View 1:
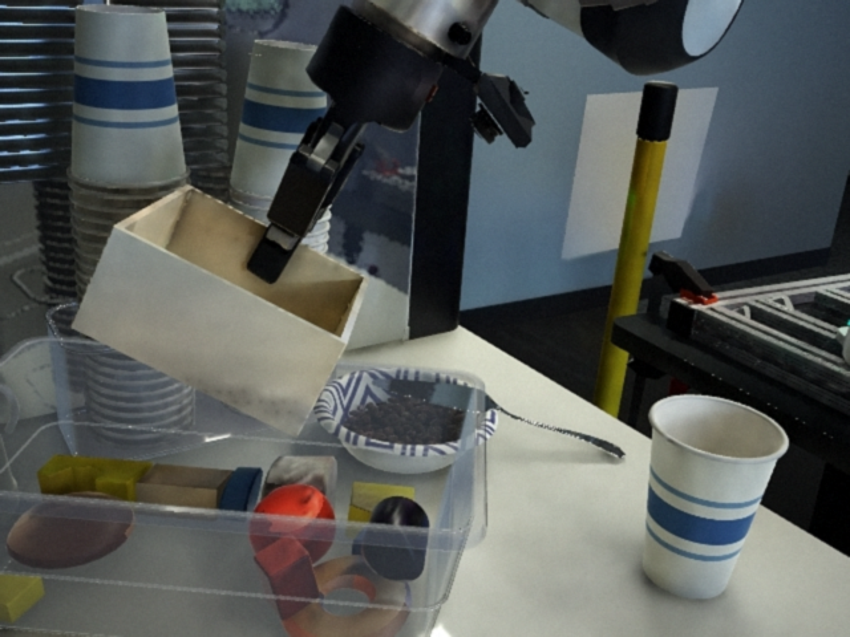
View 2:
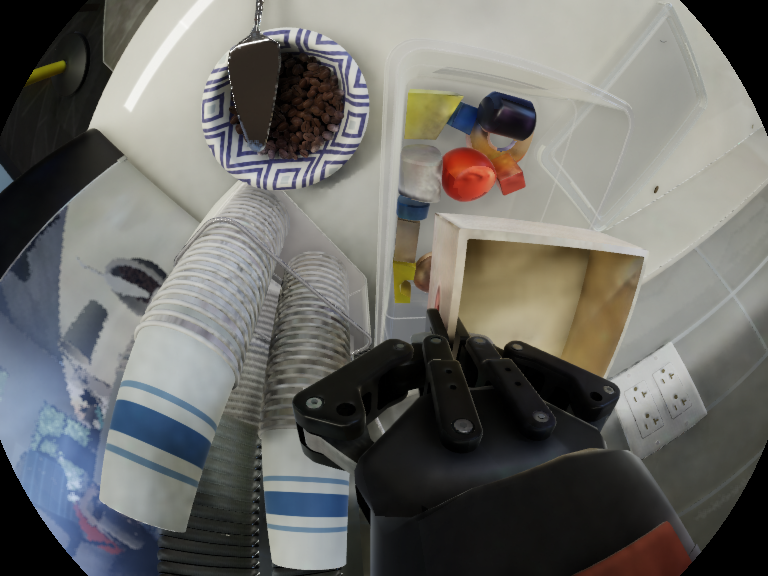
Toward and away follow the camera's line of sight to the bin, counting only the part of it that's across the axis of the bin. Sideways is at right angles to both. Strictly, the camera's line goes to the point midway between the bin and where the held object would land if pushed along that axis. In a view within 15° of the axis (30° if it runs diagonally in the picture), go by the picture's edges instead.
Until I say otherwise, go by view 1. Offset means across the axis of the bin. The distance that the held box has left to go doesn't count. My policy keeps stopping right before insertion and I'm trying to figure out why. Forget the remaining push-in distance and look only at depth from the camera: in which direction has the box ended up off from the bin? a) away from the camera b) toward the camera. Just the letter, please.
a
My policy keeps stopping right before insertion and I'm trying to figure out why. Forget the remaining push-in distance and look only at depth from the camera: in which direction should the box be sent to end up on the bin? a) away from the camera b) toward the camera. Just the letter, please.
b
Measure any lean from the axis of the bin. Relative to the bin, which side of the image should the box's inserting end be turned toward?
Right
